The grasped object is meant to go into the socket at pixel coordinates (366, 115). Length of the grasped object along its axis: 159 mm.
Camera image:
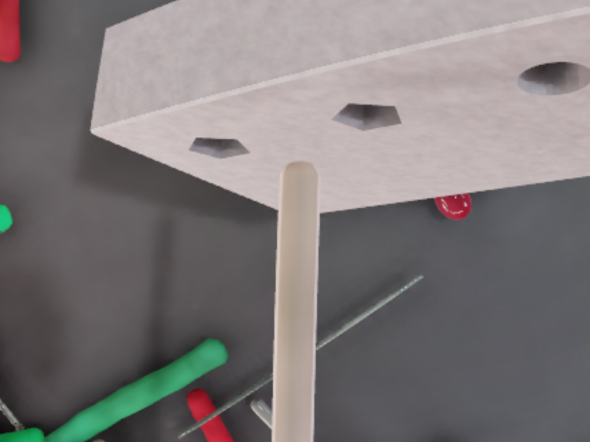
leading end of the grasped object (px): (299, 160)
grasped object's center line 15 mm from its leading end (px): (295, 294)
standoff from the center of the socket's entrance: 9 mm
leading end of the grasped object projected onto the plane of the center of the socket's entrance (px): (302, 90)

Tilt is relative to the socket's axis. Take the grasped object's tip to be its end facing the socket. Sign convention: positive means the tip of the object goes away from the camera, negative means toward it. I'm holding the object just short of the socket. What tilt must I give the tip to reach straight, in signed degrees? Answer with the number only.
9.1

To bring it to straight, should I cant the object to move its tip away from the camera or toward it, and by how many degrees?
Tip away from the camera, 9.1°

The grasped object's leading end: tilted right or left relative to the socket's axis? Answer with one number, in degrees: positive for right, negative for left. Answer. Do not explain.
0.7

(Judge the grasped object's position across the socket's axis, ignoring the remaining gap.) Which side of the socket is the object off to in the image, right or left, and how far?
Left, 8 mm

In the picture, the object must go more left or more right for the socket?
More right

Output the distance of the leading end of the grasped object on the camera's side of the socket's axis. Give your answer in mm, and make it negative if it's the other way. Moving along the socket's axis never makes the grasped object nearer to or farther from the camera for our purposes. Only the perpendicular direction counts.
7

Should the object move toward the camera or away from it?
away
